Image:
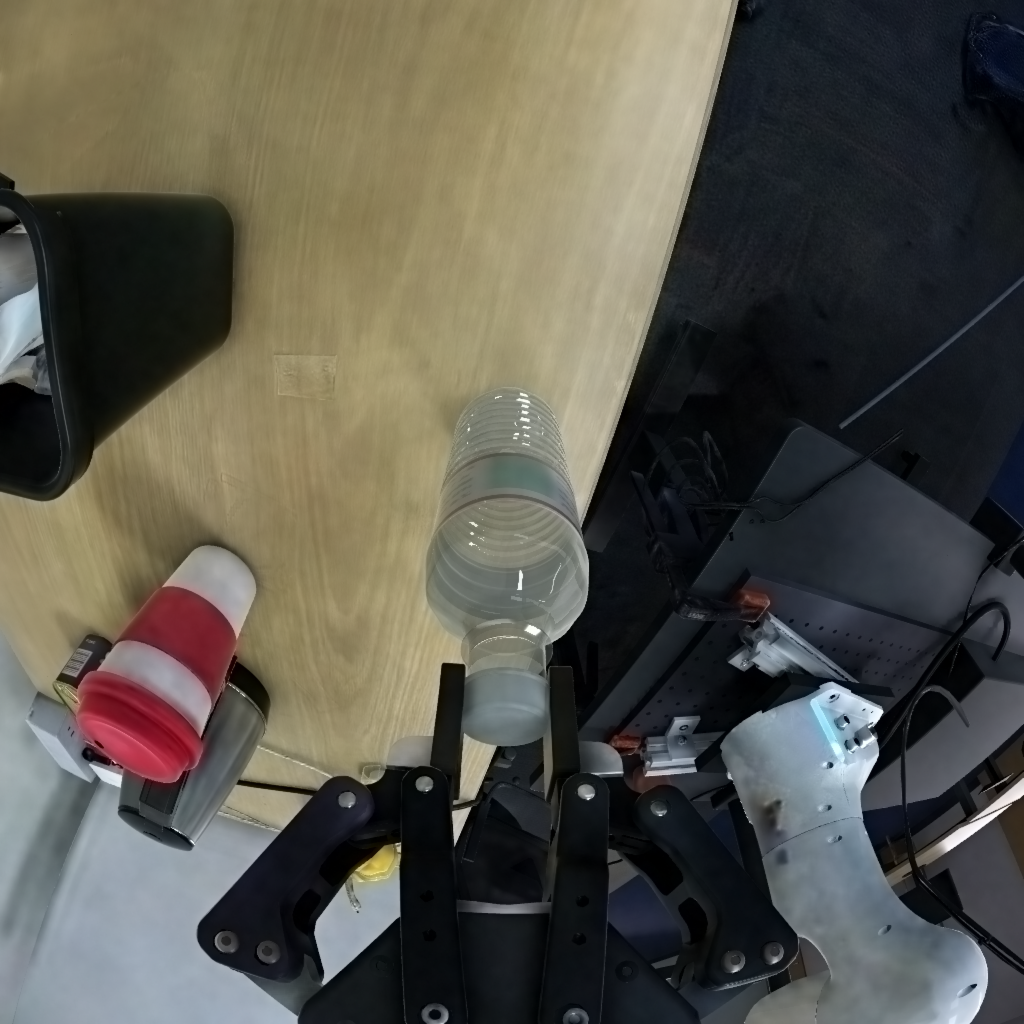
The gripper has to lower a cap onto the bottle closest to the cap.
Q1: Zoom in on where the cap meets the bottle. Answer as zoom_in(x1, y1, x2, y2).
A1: zoom_in(440, 580, 610, 750)
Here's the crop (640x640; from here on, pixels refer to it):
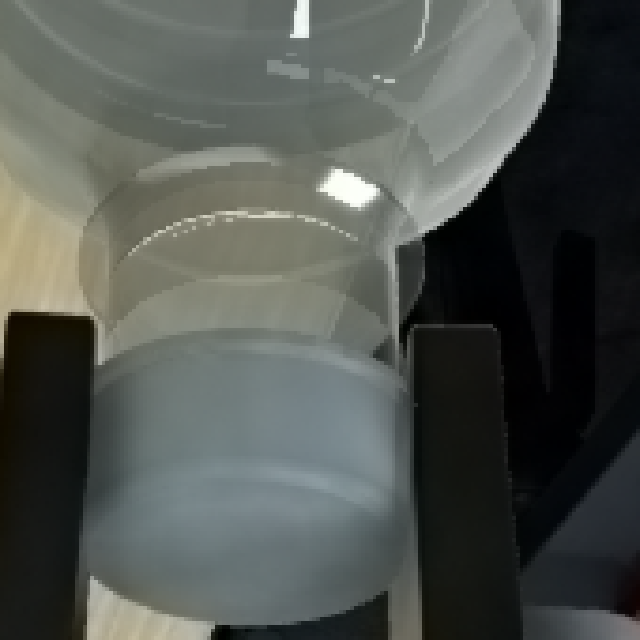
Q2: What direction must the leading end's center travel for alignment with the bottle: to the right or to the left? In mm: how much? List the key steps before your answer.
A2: Leading end at [246, 427], bottle at [251, 306]
Gap along the axis ≈ 13.4 mm
Pushed straight on, it lands at [247, 304]
Its miss has a component of 4.4 px to the left
Scale that way ≈ 11.56 px/mm
Offset = 4.4 / 11.56 = 0.4 mm
Final answer: 0.4 mm right
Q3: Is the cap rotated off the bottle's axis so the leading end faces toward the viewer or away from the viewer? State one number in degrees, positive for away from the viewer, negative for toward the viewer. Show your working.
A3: If it were straight, the cap would be seen about 53° from end-on
It's seen about 58° from end-on
Its back end leans 58 - 53 = 5° away from the viewer, so its leading end points toward the viewer
Final answer: -5
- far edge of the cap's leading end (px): [246, 513]
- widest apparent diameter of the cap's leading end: 359 px
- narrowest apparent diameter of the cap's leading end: 187 px
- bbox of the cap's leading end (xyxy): [67, 326, 426, 513]
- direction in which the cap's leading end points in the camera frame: [0.01, -0.61, 0.79]
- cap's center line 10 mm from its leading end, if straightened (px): [246, 527]
